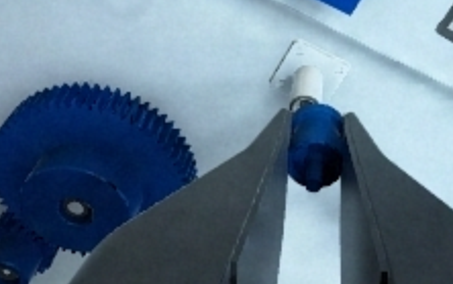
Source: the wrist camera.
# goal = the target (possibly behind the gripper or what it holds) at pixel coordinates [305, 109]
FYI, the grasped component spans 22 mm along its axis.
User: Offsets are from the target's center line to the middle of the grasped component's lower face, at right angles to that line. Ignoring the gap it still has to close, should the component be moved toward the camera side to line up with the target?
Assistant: No

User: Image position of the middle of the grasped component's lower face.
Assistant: (317, 127)

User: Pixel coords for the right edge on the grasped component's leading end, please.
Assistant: (346, 130)

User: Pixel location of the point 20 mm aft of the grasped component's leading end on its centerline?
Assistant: (313, 180)

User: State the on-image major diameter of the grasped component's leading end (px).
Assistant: 59 px

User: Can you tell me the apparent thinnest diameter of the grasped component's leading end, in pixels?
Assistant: 49 px

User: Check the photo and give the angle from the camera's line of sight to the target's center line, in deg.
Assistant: 37°

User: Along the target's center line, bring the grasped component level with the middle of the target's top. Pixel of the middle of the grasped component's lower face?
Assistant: (318, 107)

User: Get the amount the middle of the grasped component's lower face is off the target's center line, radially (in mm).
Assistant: 3.6 mm
